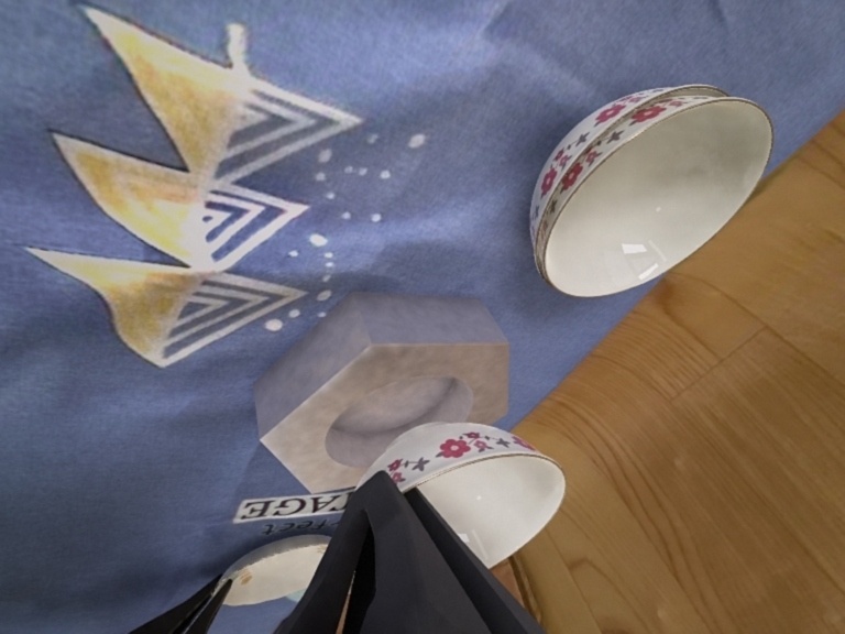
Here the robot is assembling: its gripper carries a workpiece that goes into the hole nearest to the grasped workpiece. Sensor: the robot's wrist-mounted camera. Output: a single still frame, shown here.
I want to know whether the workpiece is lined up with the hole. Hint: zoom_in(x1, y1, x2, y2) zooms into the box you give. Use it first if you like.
zoom_in(100, 134, 600, 634)
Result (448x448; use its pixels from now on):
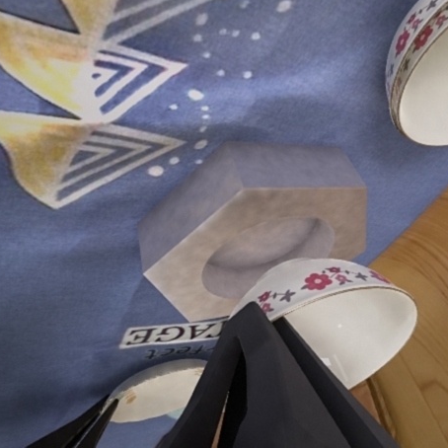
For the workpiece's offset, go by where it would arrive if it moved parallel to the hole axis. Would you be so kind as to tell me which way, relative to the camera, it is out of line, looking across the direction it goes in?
Toward the camera
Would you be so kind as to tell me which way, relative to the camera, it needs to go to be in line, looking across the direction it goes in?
Away from the camera
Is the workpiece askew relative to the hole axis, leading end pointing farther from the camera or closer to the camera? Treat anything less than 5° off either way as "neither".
Farther
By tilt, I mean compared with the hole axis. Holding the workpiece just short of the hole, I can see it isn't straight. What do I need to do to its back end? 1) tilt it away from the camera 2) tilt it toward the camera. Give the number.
1
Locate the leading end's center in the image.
[290, 285]
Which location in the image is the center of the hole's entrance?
[271, 261]
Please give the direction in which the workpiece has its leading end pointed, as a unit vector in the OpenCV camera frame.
[-0.33, -0.58, 0.74]
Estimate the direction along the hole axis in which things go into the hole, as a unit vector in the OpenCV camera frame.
[-0.34, -0.68, 0.65]
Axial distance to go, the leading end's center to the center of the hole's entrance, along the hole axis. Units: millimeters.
33.4 mm
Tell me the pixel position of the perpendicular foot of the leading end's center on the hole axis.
[290, 312]
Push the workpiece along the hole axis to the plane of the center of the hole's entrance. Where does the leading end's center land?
[268, 230]
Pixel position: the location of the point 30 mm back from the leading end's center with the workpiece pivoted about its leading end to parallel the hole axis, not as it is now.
[313, 346]
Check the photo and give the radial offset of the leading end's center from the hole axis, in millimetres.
32.9 mm
